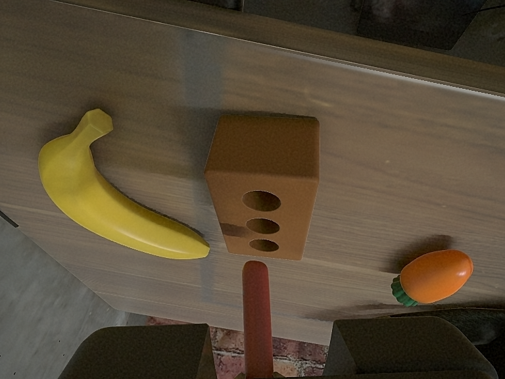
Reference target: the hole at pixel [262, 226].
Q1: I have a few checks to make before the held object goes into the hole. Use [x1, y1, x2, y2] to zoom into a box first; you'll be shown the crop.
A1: [170, 189, 360, 379]
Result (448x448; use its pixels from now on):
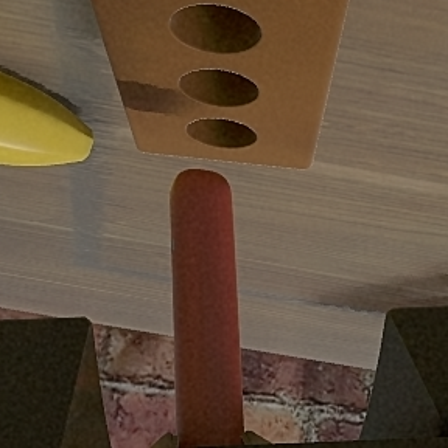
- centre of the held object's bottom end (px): (199, 174)
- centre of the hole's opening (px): (218, 88)
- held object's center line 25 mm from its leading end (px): (195, 276)
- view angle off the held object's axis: 65°
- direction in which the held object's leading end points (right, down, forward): [0.04, -0.77, 0.63]
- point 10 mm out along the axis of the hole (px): (213, 125)
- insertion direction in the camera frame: [0.13, -0.82, 0.56]

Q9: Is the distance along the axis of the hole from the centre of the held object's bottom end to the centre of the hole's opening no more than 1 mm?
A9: no
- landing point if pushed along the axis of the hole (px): (208, 105)
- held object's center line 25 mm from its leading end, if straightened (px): (185, 278)
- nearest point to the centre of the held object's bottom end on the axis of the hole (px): (209, 159)

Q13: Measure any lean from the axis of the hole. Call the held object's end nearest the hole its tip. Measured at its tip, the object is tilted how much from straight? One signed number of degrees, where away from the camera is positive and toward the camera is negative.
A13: +5°

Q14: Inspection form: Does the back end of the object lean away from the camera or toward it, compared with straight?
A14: The back end leans 5° toward the camera.

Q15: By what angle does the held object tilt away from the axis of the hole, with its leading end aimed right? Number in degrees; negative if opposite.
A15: -5

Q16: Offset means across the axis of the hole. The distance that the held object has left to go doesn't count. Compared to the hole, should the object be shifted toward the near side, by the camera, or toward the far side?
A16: Toward the near side, 10 mm.

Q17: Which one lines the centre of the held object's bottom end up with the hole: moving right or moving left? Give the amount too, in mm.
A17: 2 mm right
